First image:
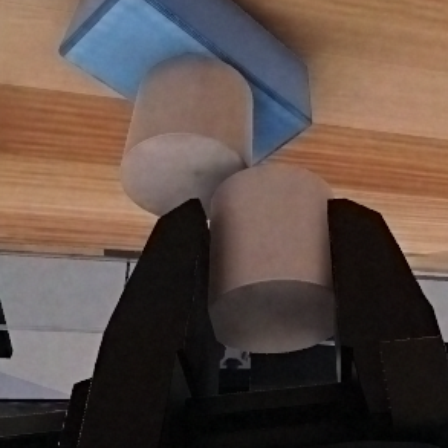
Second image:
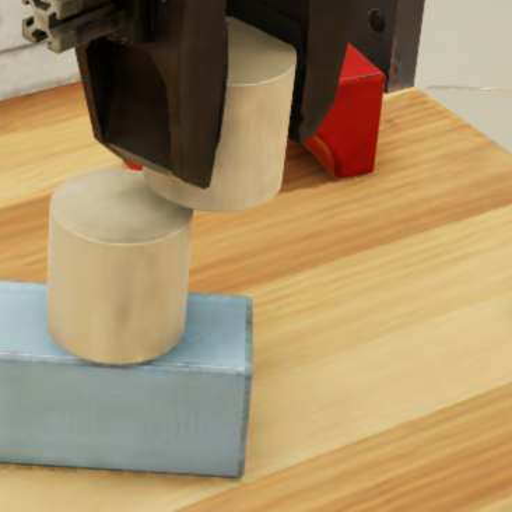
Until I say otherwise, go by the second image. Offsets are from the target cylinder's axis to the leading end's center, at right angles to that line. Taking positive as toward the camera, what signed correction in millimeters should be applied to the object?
+9.4 mm
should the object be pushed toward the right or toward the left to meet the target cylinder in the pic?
toward the left
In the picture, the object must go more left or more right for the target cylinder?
More left
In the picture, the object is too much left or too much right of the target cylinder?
Too much right
